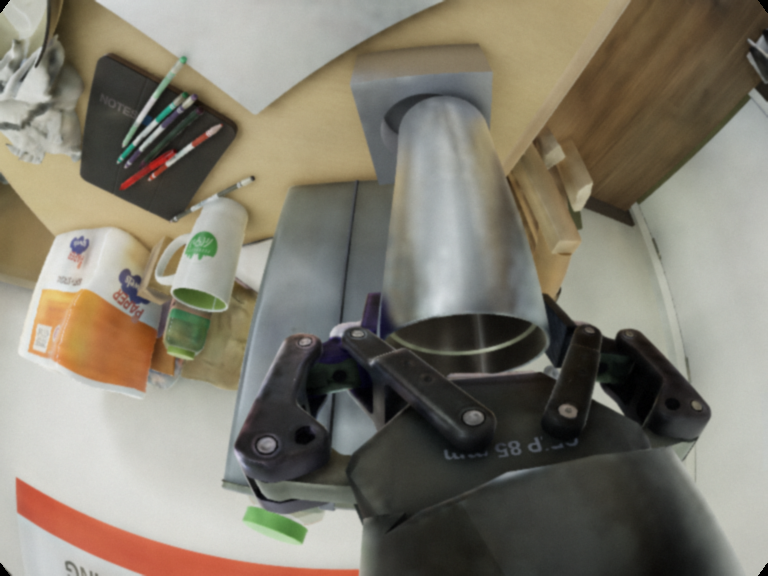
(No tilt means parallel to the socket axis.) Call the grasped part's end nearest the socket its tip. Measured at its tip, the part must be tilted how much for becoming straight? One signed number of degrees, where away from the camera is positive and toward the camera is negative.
-8.2°

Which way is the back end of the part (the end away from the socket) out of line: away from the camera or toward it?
Toward it

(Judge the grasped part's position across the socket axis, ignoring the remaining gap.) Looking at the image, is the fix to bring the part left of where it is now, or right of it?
The fix is to bring it left.

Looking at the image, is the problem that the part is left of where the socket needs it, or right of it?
It's right of it.

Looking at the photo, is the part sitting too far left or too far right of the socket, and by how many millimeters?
Too far right, 13.2 mm
